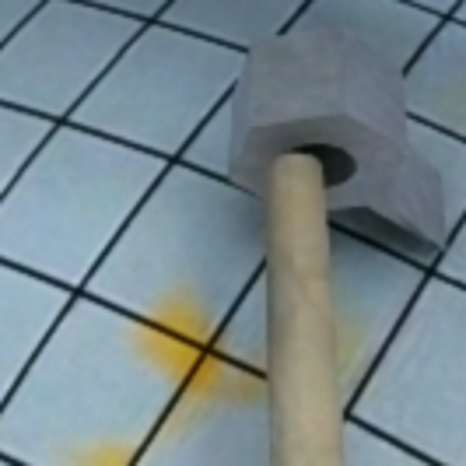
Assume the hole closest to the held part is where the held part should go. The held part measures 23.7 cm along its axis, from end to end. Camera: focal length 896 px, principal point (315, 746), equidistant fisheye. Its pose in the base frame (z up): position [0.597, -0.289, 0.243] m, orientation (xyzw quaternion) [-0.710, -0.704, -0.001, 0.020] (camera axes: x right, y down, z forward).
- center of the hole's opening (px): (316, 167)
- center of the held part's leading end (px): (294, 165)
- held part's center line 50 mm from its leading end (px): (300, 364)
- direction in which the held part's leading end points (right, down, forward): [-0.03, -1.00, 0.01]
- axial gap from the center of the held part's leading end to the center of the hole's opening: 3.7 mm
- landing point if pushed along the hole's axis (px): (294, 152)
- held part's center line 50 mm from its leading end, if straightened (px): (294, 362)
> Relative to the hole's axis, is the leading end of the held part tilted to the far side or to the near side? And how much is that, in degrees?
near side, 1 degree
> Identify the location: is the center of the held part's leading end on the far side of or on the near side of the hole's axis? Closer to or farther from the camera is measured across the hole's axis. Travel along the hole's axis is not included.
near side
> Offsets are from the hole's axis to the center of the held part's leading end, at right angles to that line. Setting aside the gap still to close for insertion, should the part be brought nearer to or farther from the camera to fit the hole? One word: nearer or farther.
farther
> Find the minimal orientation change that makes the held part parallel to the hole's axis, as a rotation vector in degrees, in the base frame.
[0, -1, -1]
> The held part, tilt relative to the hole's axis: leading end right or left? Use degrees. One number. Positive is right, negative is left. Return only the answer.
-1
